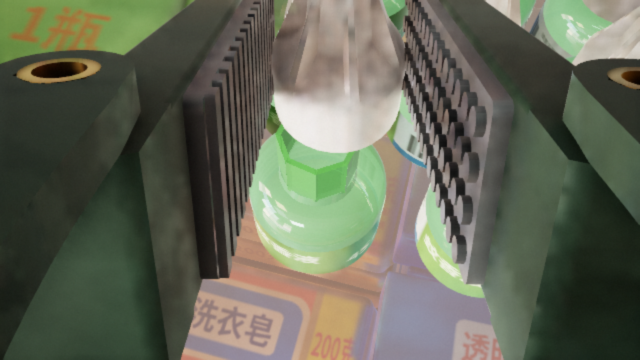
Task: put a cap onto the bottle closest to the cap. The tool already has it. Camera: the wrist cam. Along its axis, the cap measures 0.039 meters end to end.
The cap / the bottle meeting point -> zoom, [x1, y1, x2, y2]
[200, 0, 470, 270]
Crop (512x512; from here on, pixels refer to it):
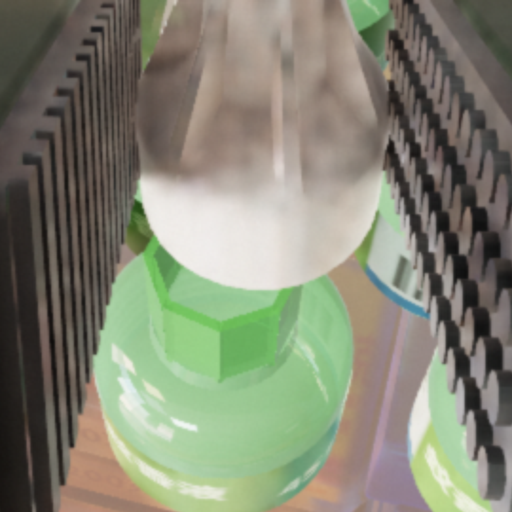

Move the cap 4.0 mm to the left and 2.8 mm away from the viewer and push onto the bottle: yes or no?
Yes. It's already straight, so go ahead.

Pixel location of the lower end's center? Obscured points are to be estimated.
(259,185)

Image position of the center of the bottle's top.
(224,258)

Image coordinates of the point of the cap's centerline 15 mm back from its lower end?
(262,106)

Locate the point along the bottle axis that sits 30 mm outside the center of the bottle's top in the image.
(226,121)

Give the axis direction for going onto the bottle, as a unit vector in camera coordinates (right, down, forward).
[-0.01, 0.43, 0.90]

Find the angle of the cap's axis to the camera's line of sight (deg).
32°

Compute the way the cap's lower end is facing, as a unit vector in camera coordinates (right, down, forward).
[0.01, 0.41, 0.91]

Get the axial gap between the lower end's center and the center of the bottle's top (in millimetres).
22.2 mm

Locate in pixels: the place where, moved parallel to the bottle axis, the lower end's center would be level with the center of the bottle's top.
(253,278)

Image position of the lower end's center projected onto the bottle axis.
(226,162)

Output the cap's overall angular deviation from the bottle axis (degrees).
2°
